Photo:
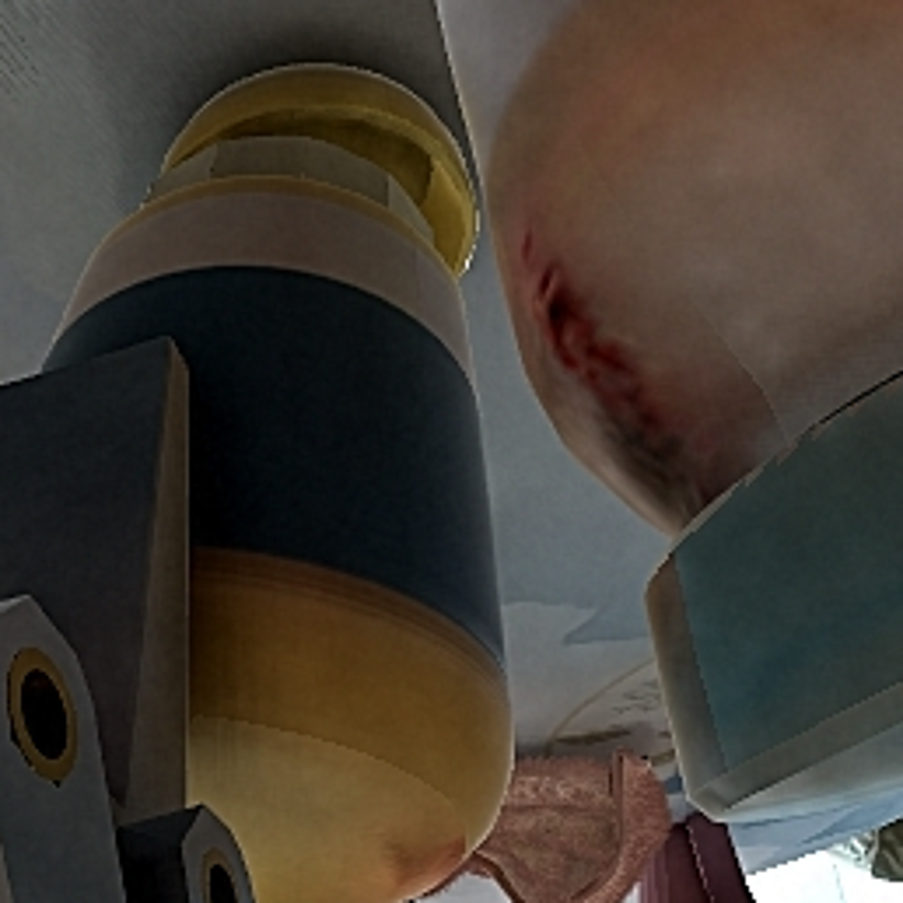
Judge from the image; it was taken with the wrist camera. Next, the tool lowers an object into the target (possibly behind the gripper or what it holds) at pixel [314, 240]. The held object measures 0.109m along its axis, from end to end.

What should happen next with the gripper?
Tilt the object's back end 4 degrees to the right and 8 degrees away from the viewer, pivoting on its leading end. Move the object 6.3 mm to the right and 4.5 mm away from the viewer. Then slide it straight in.
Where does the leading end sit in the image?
(279, 268)
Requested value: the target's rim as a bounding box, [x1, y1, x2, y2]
[165, 117, 463, 342]
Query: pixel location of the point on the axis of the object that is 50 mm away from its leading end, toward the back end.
(250, 469)
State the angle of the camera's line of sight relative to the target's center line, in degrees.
41 degrees
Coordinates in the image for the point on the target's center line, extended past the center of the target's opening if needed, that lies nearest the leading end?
(316, 286)
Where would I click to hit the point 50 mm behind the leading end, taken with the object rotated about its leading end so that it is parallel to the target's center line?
(274, 503)
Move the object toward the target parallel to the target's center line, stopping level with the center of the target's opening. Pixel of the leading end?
(280, 222)
